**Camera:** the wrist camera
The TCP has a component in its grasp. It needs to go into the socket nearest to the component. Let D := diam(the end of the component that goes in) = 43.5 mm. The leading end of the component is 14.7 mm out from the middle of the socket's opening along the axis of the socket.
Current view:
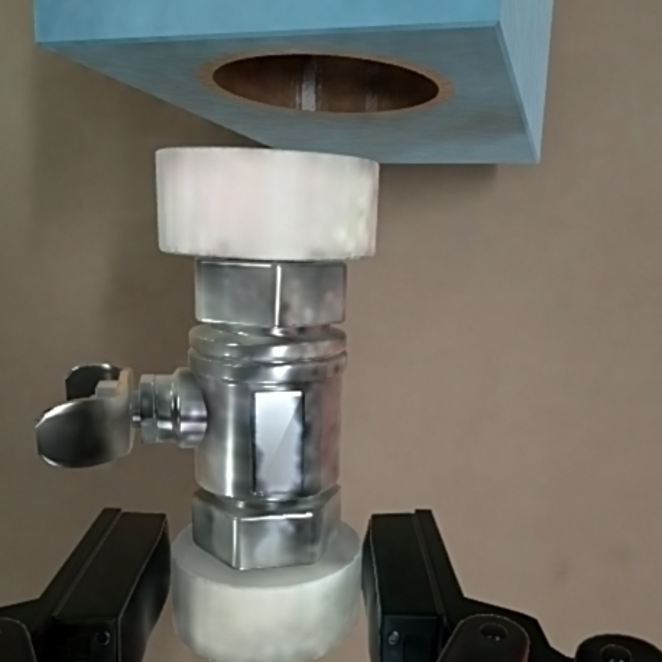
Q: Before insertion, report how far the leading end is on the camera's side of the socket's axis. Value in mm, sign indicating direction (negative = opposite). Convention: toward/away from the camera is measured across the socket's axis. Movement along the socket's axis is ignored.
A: 3.8

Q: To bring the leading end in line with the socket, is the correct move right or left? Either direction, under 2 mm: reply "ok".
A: Right

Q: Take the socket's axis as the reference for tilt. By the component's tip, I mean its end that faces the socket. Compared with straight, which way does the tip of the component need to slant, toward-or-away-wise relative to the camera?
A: Away from the camera

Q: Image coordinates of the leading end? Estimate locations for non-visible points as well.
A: [269, 158]

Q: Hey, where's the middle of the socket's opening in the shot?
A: [327, 87]

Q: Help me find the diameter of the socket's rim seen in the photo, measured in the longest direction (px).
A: 226 px

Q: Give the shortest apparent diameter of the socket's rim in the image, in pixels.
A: 57 px

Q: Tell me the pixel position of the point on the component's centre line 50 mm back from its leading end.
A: [269, 401]

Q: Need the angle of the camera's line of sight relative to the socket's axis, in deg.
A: 77 deg

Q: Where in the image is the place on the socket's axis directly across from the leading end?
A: [324, 164]

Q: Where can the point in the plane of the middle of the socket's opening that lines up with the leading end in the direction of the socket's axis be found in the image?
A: [270, 78]

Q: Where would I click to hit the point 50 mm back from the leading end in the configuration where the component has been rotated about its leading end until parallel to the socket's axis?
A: [266, 404]
